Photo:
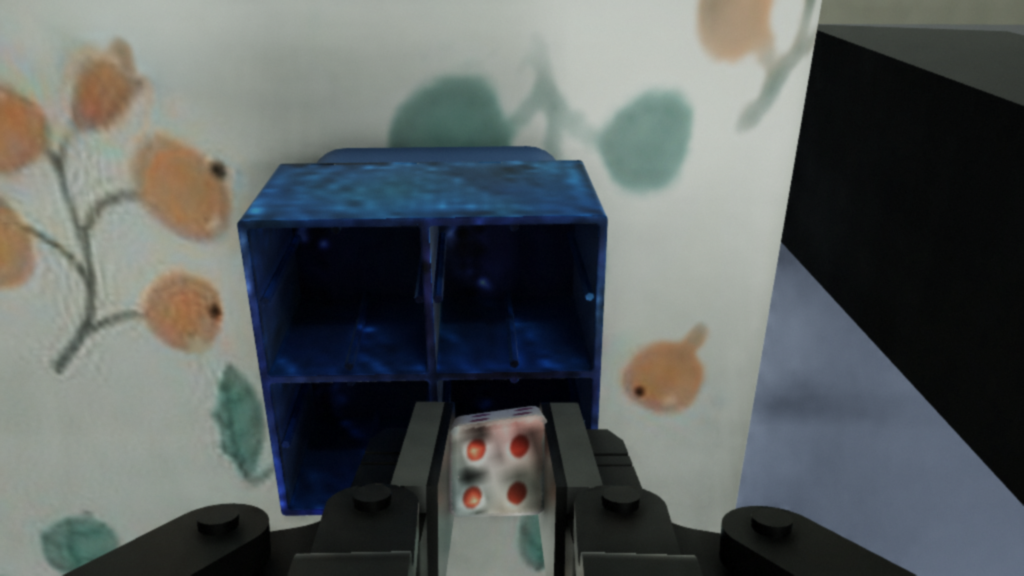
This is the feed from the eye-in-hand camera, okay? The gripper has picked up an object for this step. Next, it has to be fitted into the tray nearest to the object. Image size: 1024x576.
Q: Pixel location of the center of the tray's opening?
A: (514, 445)
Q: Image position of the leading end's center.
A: (497, 452)
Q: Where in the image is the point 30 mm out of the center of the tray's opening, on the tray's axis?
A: (523, 552)
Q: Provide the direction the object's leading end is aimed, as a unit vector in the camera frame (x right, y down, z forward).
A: [-0.02, 0.04, 1.00]
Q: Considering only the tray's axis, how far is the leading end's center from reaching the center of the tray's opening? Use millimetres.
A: 6.5 mm
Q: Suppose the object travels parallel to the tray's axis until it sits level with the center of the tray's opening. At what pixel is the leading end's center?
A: (496, 432)
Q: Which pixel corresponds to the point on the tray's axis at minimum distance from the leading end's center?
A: (516, 465)
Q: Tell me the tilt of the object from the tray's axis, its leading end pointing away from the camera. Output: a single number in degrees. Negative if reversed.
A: 26.2
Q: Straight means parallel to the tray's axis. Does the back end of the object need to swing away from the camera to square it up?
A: Yes
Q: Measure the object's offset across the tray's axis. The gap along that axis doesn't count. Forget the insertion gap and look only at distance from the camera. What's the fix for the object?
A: Move it away from the camera.
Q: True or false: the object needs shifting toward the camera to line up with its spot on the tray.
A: False
